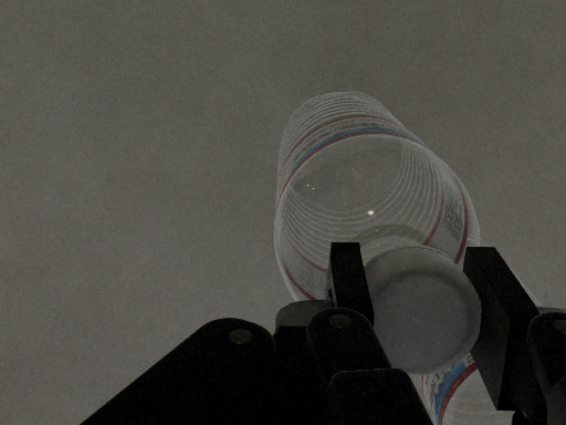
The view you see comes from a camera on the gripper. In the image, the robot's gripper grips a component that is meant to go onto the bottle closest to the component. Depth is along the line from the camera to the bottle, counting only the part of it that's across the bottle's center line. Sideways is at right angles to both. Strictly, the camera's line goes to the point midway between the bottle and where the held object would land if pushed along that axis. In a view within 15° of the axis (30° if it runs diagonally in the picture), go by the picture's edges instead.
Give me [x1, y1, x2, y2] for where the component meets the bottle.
[230, 110, 490, 370]
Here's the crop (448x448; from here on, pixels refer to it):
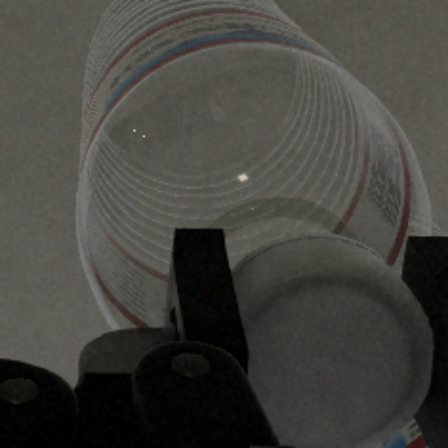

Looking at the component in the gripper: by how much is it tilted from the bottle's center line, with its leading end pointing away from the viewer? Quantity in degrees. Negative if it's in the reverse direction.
4

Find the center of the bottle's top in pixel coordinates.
(277, 291)

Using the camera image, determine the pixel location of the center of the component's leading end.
(310, 327)

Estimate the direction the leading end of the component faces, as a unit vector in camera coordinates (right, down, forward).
[0.01, -0.20, 0.98]

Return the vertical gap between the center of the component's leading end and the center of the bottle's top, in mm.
15.3

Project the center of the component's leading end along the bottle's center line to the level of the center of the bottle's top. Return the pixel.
(292, 287)
